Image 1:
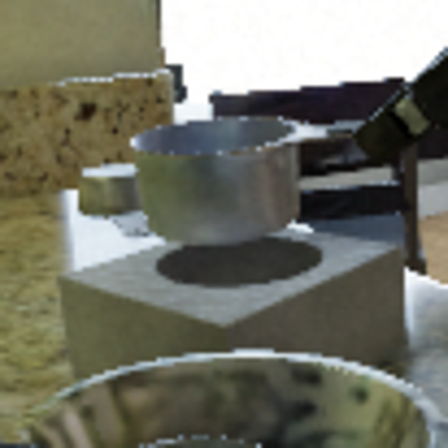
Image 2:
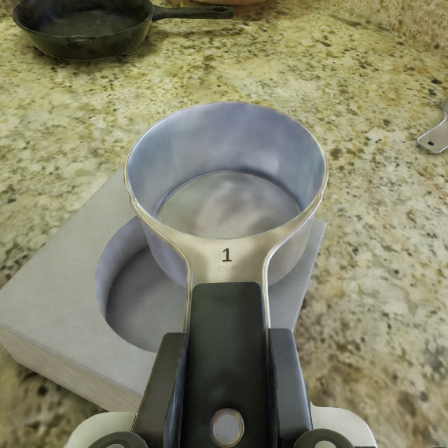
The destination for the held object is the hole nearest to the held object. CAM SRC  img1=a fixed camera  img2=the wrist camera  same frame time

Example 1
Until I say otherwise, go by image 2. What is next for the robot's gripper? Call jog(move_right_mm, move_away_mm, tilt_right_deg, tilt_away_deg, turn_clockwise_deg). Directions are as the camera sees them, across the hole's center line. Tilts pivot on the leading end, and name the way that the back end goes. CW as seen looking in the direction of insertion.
jog(-22.5, -14.1, 3, -1, 0)

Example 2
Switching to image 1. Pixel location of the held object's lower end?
[223, 221]

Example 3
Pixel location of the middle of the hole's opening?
[239, 259]

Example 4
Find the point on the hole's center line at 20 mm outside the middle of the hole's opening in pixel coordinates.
[235, 221]

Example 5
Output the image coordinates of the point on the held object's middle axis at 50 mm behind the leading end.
[213, 127]

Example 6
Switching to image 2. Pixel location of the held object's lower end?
[229, 224]

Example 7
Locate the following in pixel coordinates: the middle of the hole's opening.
[184, 265]

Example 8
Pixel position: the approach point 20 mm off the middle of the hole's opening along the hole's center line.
[182, 241]

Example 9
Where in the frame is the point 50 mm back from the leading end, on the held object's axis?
[227, 150]

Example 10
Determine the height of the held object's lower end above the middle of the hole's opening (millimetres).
14 mm

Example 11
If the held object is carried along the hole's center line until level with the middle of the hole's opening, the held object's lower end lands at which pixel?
[228, 240]

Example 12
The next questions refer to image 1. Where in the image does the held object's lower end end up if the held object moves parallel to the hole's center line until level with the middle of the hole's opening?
[225, 246]

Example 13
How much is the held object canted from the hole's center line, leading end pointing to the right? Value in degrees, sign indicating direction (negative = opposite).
2

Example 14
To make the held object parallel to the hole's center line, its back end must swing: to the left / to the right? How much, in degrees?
right, 2°
